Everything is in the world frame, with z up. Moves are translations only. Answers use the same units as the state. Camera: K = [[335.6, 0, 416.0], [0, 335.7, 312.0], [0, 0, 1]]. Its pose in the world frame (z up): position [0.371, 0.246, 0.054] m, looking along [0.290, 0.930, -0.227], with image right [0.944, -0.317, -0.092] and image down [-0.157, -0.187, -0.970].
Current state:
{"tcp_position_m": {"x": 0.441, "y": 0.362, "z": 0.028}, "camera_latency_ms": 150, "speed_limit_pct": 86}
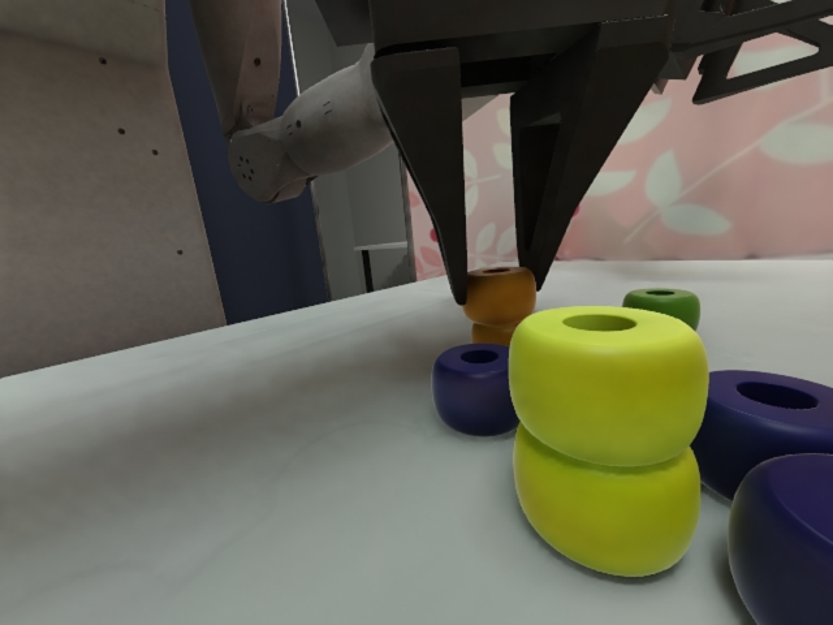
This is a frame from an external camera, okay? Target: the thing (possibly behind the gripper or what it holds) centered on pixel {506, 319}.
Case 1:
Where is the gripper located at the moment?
{"x": 0.441, "y": 0.362, "z": 0.028}
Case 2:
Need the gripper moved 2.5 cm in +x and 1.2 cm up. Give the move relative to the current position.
{"x": 0.025, "y": 0.000, "z": 0.012}
